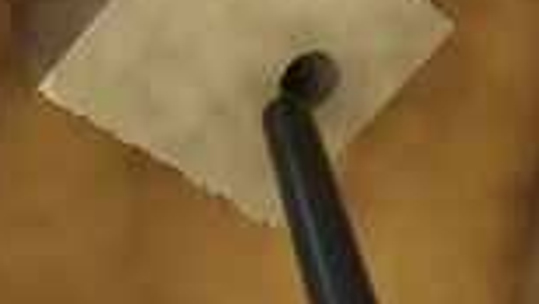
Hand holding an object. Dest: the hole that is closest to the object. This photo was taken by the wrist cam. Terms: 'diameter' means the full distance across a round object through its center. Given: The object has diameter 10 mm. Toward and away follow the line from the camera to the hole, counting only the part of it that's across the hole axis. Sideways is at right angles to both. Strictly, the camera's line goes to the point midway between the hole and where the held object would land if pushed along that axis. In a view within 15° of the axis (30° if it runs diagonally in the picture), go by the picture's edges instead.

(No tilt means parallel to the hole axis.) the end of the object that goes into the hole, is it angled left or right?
right
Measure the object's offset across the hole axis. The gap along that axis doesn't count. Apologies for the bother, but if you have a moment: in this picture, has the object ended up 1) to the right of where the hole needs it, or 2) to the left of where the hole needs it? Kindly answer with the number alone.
2
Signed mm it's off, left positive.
7 mm
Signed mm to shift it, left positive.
-7 mm
